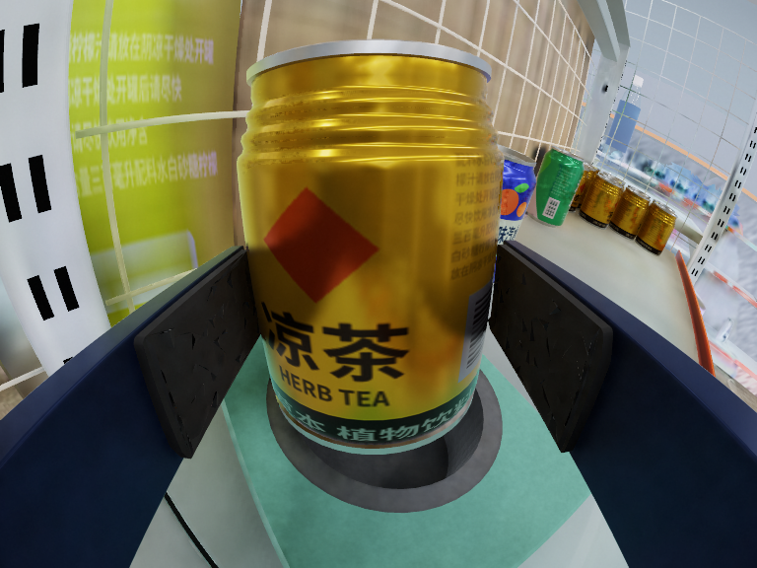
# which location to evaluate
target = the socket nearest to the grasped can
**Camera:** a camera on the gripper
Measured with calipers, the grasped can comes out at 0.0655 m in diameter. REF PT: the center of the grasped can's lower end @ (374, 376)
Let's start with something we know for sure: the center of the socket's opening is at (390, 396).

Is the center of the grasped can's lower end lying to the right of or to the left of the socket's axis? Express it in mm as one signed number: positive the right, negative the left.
-7
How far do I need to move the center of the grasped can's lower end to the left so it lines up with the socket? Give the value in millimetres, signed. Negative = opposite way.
-7
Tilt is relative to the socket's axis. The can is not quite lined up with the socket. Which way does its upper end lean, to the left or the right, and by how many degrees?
To the left, 14°
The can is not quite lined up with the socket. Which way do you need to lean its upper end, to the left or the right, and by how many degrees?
To the right, 14°
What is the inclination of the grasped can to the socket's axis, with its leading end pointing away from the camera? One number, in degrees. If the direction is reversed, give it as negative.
-7
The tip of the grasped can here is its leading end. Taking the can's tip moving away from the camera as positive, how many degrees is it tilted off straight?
-7°
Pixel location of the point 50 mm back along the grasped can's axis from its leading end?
(371, 226)
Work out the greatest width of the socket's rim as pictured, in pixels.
198 px
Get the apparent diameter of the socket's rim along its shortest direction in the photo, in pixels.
155 px
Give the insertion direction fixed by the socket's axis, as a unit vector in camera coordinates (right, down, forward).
[-0.19, 0.81, 0.56]
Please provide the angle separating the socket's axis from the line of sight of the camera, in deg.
39°
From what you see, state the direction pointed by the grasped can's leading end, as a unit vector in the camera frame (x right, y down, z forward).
[0.01, 0.91, 0.41]
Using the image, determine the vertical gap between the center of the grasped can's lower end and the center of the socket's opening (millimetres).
10 mm
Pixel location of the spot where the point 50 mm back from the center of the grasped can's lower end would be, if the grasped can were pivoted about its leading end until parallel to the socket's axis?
(413, 242)
